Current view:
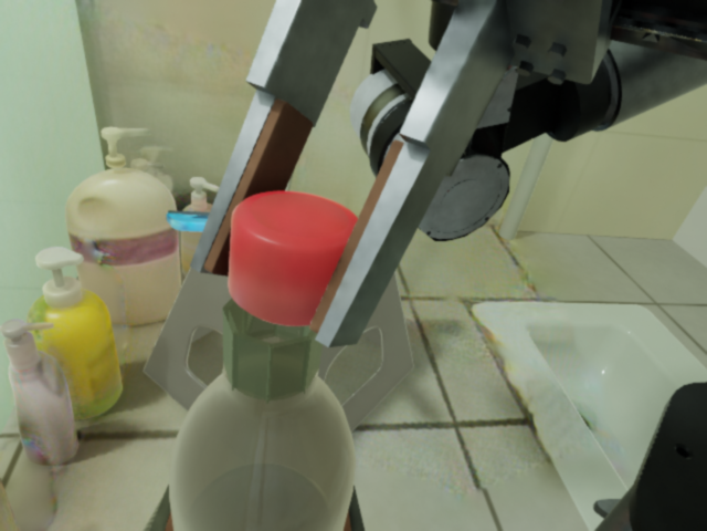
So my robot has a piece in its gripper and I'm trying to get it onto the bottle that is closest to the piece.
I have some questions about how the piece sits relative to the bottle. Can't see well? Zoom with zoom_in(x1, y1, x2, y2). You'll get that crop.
zoom_in(210, 160, 410, 360)
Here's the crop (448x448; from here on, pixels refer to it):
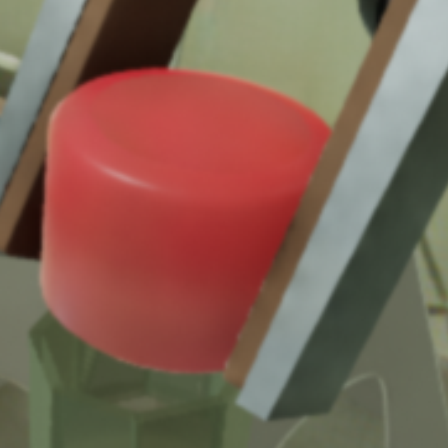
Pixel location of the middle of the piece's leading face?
[178, 298]
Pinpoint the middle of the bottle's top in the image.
[146, 338]
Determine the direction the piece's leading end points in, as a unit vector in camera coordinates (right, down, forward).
[-0.17, 0.85, 0.50]
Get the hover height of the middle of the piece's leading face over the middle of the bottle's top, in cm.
0.18
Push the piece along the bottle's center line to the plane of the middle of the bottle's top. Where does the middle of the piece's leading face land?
[177, 310]
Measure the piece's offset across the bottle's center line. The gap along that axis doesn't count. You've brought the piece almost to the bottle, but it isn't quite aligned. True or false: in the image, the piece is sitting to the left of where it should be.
False
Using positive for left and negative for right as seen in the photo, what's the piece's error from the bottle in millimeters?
-3.2 mm
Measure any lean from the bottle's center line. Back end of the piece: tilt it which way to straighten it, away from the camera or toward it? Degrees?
Toward the camera, 4°
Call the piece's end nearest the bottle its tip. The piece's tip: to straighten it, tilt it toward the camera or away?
Away, by 4°.
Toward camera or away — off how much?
5.5 mm away from the camera.
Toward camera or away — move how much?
5.5 mm toward the camera.
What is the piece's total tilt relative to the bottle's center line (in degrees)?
4
